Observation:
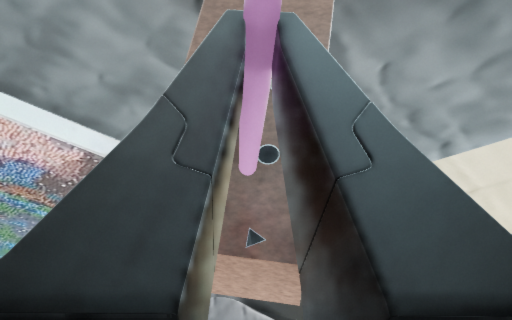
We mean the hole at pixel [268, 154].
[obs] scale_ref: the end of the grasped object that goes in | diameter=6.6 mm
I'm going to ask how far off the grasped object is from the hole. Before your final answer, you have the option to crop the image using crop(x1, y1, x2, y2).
crop(170, 130, 340, 300)
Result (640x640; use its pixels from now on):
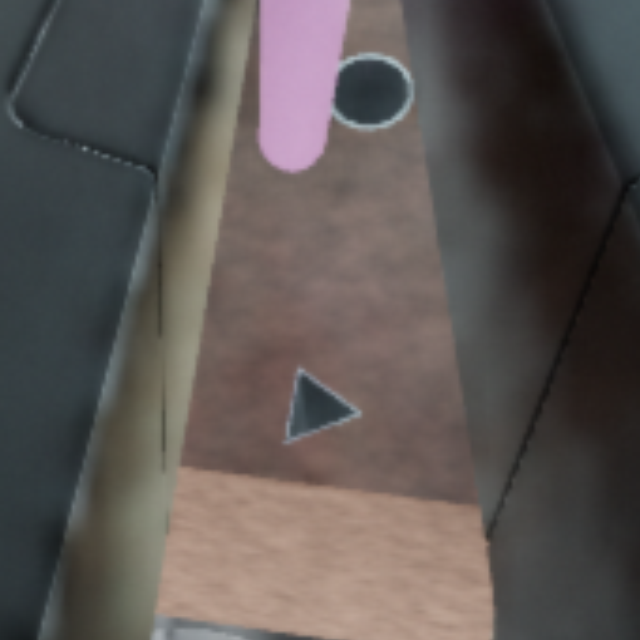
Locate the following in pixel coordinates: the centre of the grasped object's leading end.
(291, 145)
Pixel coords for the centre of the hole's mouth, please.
(369, 91)
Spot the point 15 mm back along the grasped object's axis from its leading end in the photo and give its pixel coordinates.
(300, 48)
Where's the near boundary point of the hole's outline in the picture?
(372, 125)
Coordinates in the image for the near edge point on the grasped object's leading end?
(293, 174)
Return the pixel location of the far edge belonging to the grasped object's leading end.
(289, 116)
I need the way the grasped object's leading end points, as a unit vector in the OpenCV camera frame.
[-0.06, 0.49, 0.87]
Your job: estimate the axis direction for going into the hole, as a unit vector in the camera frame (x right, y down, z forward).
[0.04, 0.52, 0.85]
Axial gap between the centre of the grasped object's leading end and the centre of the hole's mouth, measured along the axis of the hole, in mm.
12.9 mm
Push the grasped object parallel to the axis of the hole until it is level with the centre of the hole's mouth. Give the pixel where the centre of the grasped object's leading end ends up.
(300, 221)
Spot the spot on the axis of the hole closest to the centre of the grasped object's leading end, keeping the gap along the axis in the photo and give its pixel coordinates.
(365, 9)
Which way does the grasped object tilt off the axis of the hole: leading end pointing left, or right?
left
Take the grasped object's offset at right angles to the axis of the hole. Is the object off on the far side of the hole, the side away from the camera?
No
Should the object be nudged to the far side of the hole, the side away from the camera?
Yes
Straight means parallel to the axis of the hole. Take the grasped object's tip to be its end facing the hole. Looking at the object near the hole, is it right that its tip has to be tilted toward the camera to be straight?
Yes
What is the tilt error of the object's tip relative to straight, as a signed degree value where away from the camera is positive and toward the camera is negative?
+2°
